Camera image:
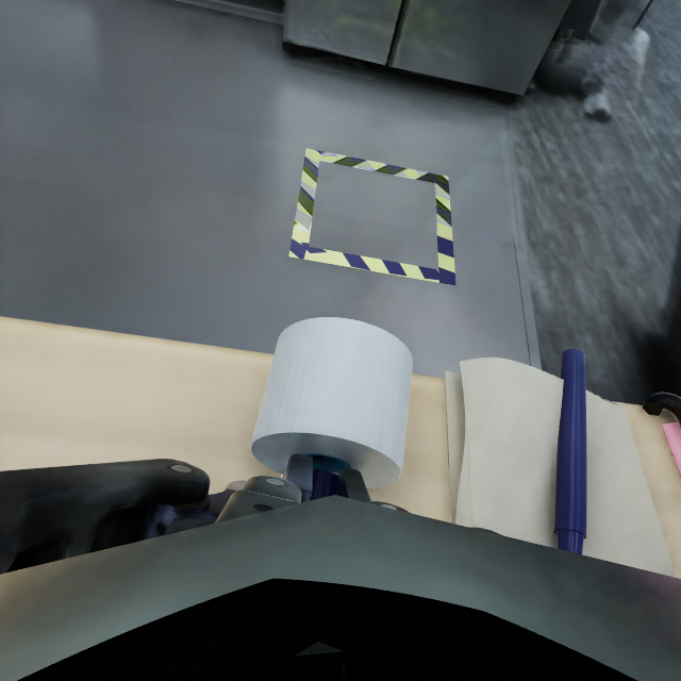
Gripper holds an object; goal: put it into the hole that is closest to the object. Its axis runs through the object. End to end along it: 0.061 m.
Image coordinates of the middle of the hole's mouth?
(325, 463)

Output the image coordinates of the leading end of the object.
(322, 476)

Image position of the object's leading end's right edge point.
(342, 479)

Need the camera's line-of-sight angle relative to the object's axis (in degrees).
74

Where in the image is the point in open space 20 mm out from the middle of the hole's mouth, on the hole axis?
(312, 534)

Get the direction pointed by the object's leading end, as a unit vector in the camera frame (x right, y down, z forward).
[0.16, -0.85, 0.50]

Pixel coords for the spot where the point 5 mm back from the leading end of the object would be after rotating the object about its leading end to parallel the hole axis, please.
(319, 493)

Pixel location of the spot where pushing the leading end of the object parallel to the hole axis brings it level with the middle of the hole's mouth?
(324, 466)

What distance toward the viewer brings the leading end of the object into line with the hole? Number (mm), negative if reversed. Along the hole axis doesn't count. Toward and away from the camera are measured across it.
2.9

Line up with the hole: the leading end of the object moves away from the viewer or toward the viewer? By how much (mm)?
2.9 mm toward

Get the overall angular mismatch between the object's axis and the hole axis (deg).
2
